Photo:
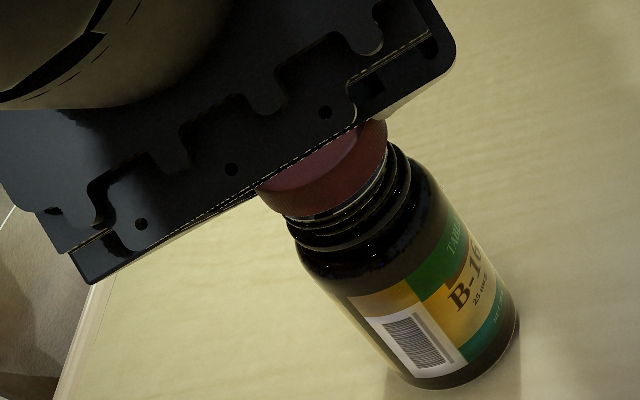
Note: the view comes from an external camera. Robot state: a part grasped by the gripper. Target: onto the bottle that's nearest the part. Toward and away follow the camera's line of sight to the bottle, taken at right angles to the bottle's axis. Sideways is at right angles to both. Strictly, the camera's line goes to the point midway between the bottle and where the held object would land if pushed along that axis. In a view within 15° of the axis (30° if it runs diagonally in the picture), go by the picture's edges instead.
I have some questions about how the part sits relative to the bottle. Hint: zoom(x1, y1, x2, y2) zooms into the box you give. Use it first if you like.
zoom(230, 80, 430, 280)
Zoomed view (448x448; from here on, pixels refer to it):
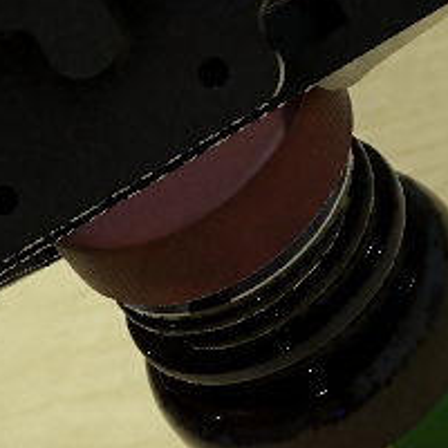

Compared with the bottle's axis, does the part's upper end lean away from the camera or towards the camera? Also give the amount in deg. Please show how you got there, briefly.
If it were straight, the part would be seen about 53° from end-on
It's seen about 49° from end-on
Its upper end leans 53 - 49 = 4° towards the camera, so its bottom points away from the camera
Answer: 4 degrees towards

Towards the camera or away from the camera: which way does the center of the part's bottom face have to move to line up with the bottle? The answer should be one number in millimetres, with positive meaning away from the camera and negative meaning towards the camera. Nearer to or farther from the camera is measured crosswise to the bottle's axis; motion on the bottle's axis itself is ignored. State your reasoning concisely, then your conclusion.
Bottom at (204, 170), bottle at (218, 196)
Gap along the axis ≈ 4.4 mm
Pushed straight on, it lands at (221, 192)
Its miss has a component of 1.8 px away from the camera
Scale that way ≈ 4.88 px/mm
Offset = 1.8 / 4.88 = 0.4 mm
Answer: -0.4

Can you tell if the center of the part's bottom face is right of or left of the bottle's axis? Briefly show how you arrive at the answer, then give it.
Bottom at (204, 170), bottle at (218, 196)
Gap along the axis ≈ 4.4 mm
Pushed straight on, it lands at (221, 192)
Its miss has a component of 5.0 px right
Scale that way ≈ 8.0 px/mm
Offset = 5.0 / 8.0 = 0.6 mm
Answer: Right

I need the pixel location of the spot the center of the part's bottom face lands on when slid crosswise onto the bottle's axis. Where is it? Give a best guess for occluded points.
(201, 174)
